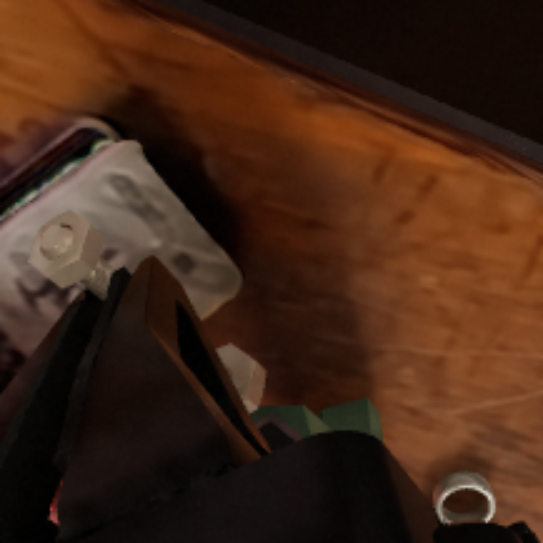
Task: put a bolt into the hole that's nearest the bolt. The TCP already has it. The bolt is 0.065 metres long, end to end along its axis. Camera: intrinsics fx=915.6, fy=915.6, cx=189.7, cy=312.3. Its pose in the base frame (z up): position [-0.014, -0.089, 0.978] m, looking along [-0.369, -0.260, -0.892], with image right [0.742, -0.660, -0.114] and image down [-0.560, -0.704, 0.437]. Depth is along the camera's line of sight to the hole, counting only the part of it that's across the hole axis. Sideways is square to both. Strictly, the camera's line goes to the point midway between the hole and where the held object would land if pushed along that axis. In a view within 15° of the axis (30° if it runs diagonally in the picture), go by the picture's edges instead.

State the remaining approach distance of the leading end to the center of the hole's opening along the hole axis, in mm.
21.9 mm
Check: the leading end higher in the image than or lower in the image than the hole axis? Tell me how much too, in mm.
8.1 mm higher
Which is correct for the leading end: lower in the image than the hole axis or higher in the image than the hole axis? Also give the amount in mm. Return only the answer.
8.1 mm higher
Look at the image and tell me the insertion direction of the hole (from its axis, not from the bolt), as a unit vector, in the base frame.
[-0.10, -0.90, -0.43]
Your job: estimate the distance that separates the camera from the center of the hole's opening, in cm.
21.7 cm
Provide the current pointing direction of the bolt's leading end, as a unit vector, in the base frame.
[-0.16, -0.83, -0.53]
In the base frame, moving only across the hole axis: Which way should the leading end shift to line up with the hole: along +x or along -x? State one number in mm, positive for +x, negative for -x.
-7.4
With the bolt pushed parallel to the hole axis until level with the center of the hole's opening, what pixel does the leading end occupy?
(284,431)
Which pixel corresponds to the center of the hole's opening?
(261,457)
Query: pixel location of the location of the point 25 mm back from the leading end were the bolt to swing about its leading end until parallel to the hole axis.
(166,334)
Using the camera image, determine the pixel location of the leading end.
(234,389)
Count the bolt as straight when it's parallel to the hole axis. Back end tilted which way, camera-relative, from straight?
Toward the camera.
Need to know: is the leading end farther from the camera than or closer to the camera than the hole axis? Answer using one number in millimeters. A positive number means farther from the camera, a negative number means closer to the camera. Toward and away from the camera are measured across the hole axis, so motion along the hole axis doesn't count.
-0.6
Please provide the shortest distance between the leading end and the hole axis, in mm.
8.2
